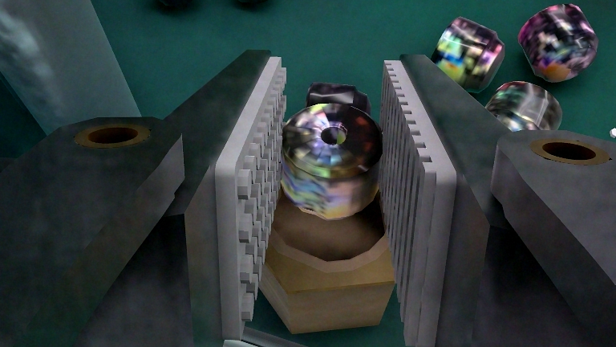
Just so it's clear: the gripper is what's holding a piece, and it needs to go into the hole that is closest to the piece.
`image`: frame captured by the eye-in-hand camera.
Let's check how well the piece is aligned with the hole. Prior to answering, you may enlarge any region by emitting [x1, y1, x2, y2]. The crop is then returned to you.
[240, 120, 460, 340]
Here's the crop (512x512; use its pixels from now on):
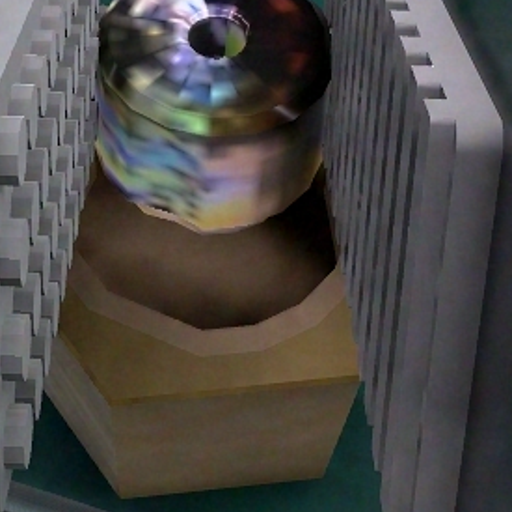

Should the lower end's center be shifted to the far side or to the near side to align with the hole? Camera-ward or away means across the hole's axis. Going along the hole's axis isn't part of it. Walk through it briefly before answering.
Lower end at (205, 173), hole at (209, 194)
Gap along the axis ≈ 2.6 mm
Pushed straight in, it lands at (205, 186)
Its miss has a component of 6.9 px to the far side
Scale that way ≈ 10.2 px/mm
Offset = 6.9 / 10.2 = 0.7 mm
Answer: Near side

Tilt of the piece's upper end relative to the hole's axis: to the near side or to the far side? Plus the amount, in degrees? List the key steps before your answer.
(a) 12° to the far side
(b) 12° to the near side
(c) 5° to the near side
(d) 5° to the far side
Lower end at (205, 173)
10 mm back along its center line: (212, 95)
If it were straight, that would be at (209, 115)
The difference has a component of 21.3 px to the far side
At about 10.79 px/mm, that's 21.3 / 10.79 = 2.0 mm
Its upper end leans asin(2.0 / 10) = 12° that way, so its lower end points to the near side
Answer: a

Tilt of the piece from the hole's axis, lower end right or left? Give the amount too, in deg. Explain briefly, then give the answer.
Lower end at (205, 173)
10 mm back along its center line: (212, 95)
If it were straight, that would be at (209, 115)
The difference has a component of 1.3 px right
At about 12.48 px/mm, that's 1.3 / 12.48 = 0.1 mm
Its upper end leans asin(0.1 / 10) = 1° that way, so its lower end points left
Answer: Left, 1°

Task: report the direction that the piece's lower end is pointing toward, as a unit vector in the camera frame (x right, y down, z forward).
[-0.02, 0.65, 0.76]
